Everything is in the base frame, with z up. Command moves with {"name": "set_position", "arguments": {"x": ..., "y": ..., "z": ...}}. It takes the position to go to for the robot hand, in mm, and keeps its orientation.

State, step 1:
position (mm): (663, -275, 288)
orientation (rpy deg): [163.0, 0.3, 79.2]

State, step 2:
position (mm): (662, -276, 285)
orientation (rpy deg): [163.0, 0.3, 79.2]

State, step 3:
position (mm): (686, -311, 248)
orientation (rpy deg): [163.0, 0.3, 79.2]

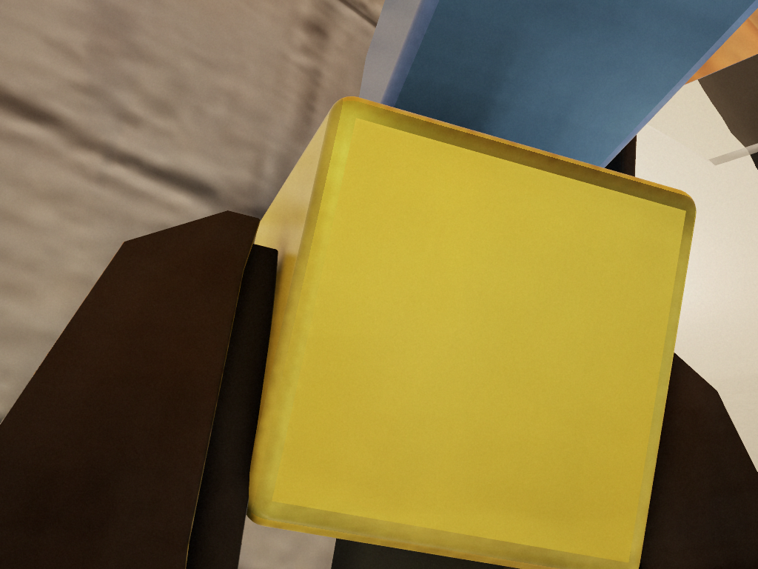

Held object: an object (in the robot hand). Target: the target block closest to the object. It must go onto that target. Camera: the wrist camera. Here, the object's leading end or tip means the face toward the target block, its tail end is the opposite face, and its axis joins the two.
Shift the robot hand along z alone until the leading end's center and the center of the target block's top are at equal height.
{"name": "set_position", "arguments": {"x": 686, "y": -311, "z": 236}}

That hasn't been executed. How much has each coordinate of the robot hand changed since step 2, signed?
(24, -35, -37)

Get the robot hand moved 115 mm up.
{"name": "set_position", "arguments": {"x": 686, "y": -311, "z": 363}}
